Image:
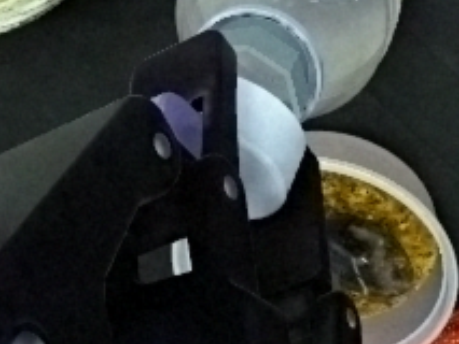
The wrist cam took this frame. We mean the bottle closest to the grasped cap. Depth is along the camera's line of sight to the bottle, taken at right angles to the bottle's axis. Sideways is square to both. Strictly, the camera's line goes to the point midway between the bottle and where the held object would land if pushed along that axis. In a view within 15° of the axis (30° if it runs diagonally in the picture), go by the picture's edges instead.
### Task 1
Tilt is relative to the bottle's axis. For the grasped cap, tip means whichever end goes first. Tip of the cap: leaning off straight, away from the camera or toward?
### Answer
Toward
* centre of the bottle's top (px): [238, 102]
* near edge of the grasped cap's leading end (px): [251, 80]
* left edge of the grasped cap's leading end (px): [157, 89]
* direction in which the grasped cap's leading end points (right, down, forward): [0.35, -0.68, 0.65]
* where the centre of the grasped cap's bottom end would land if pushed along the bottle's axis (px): [239, 103]
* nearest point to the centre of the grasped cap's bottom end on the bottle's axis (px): [228, 122]
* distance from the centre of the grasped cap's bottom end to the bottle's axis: 0 mm
